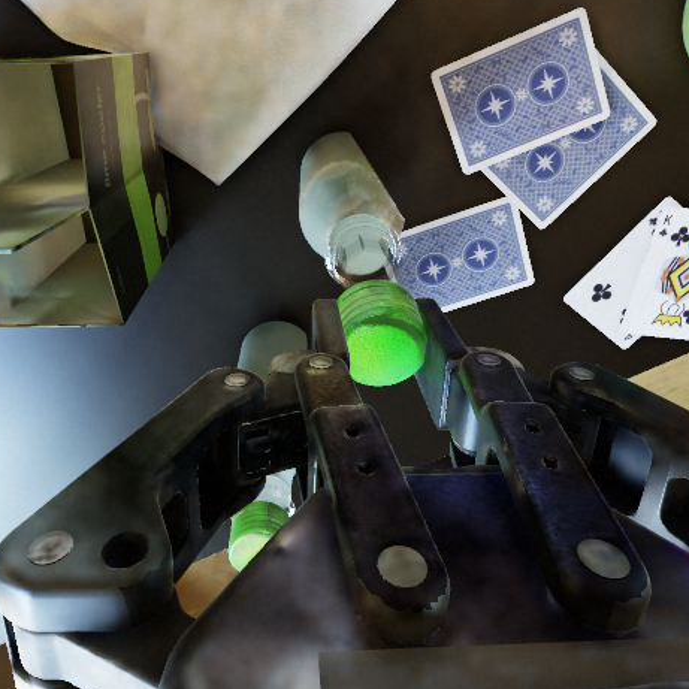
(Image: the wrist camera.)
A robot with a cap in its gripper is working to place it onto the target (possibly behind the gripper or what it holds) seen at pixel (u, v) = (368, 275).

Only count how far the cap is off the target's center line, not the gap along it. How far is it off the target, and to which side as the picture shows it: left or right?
1.6 mm to the left
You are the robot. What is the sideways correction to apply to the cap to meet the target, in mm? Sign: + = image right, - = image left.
+1.6 mm
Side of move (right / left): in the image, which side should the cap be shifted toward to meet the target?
Right
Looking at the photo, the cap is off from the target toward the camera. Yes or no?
No
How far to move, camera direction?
1.6 mm toward the camera.
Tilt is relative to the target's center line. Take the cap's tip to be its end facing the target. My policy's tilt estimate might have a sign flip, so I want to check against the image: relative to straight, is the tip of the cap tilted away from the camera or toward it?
The tip is tilted toward the camera.
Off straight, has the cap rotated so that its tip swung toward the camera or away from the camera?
Toward the camera
